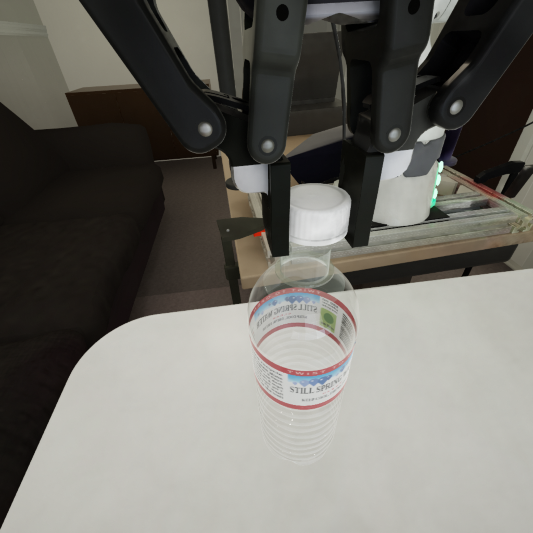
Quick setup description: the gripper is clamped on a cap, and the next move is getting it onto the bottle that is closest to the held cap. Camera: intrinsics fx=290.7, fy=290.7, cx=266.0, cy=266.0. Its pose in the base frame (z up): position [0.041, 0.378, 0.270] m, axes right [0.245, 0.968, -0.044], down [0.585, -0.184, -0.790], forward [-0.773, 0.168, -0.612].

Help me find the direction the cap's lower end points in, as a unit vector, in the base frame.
[-0.01, -0.01, -1.00]

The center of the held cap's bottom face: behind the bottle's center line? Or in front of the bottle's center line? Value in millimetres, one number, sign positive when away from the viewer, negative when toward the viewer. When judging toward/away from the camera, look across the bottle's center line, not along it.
-6.8

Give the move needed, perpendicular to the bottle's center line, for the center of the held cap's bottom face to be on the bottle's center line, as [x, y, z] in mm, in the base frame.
[-7.5, -0.3, 0.0]

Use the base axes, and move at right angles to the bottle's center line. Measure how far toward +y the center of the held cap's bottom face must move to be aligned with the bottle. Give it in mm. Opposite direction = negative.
-0.3

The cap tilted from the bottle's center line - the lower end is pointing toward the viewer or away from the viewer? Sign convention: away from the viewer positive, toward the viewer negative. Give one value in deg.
0.5

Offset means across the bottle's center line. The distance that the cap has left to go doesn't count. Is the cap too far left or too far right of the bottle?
right

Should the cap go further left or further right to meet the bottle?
left
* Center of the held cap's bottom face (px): (313, 227)
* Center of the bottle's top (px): (304, 266)
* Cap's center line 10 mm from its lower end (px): (314, 206)
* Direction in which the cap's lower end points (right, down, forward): [0.04, 0.78, 0.62]
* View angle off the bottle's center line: 52.2 deg
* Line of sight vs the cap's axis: 59.3 deg
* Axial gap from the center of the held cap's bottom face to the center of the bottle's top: 26.4 mm
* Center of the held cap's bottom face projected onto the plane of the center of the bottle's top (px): (310, 275)
